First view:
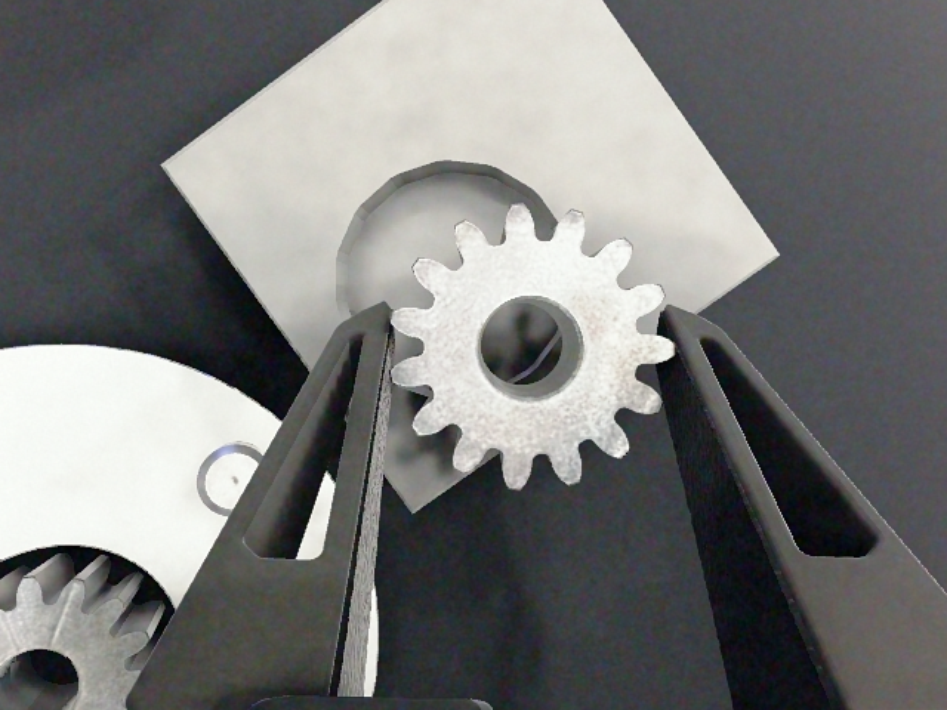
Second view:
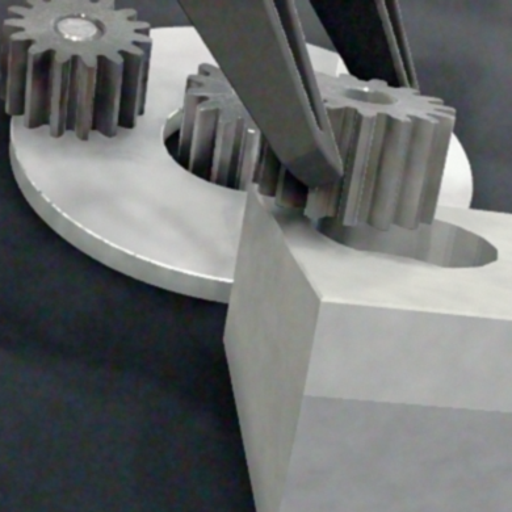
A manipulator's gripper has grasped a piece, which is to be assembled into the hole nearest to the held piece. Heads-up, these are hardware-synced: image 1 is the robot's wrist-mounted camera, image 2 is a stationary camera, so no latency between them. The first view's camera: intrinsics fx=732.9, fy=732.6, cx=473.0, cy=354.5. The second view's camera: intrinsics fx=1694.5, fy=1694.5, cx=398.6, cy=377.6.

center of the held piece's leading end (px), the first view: [520, 343]
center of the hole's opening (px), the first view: [453, 281]
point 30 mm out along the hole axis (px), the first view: [444, 269]
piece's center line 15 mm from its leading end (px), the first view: [526, 346]
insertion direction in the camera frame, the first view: [0.02, -0.05, 1.00]
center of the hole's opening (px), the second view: [404, 235]
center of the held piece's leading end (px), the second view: [345, 200]
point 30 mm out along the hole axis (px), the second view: [429, 112]
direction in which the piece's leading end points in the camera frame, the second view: [-0.19, 0.92, 0.35]
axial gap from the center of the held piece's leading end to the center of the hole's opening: 7.6 mm
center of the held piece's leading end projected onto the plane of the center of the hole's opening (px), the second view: [339, 232]
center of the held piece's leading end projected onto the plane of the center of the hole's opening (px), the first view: [519, 342]

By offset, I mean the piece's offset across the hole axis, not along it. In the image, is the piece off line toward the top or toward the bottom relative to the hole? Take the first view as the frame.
Toward the bottom

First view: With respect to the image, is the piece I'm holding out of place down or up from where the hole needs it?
down

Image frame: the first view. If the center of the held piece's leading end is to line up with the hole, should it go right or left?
left

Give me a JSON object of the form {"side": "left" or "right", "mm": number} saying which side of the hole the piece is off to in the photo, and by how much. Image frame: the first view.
{"side": "right", "mm": 12.4}

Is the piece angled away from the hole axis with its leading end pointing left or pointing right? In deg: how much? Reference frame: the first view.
1° left
